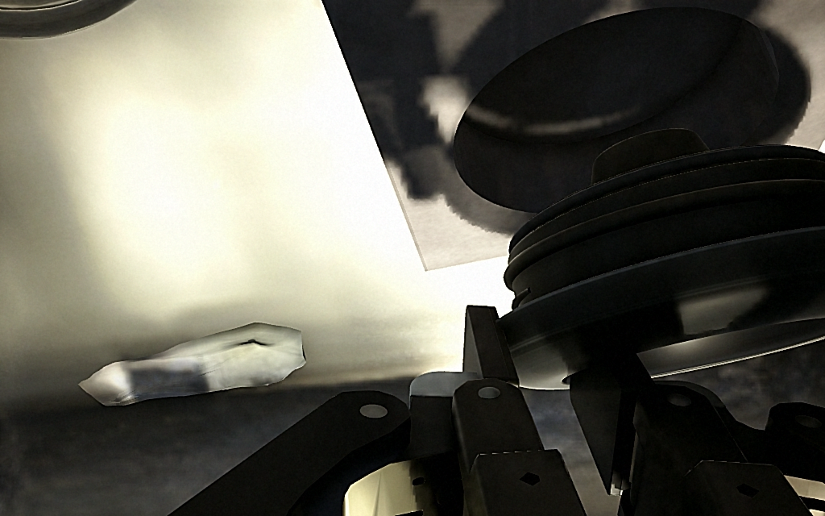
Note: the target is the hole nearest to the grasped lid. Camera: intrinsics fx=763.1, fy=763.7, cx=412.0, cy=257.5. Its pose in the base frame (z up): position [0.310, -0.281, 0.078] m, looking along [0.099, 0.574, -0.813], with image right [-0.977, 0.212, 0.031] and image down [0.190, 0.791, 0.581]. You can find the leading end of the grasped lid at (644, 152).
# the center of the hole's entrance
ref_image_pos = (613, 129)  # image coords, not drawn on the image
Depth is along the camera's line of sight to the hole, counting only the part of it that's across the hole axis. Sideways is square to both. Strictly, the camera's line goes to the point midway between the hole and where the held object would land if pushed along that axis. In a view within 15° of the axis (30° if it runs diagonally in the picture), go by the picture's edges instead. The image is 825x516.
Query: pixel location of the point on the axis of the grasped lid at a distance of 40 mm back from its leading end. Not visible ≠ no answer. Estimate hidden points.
(691, 318)
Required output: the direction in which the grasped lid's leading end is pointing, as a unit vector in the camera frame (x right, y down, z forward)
[-0.17, -0.94, 0.29]
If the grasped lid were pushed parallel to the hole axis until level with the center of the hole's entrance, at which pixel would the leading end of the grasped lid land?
(634, 119)
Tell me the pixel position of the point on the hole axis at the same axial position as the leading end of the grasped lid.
(623, 161)
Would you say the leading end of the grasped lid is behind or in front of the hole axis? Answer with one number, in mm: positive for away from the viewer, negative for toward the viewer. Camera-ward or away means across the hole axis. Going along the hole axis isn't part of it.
-0.9
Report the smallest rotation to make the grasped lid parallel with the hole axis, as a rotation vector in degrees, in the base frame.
[11, 1, 0]
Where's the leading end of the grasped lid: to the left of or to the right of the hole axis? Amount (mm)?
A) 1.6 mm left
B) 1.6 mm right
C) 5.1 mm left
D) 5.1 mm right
D
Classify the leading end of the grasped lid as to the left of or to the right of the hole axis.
Right
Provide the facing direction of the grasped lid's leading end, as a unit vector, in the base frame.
[0.01, -0.62, -0.79]
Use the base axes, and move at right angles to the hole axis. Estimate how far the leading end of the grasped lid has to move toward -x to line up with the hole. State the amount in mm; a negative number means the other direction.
-4.8
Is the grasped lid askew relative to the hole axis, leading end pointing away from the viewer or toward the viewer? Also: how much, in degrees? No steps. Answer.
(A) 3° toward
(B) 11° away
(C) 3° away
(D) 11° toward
D
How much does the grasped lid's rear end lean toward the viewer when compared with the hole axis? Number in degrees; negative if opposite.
-11
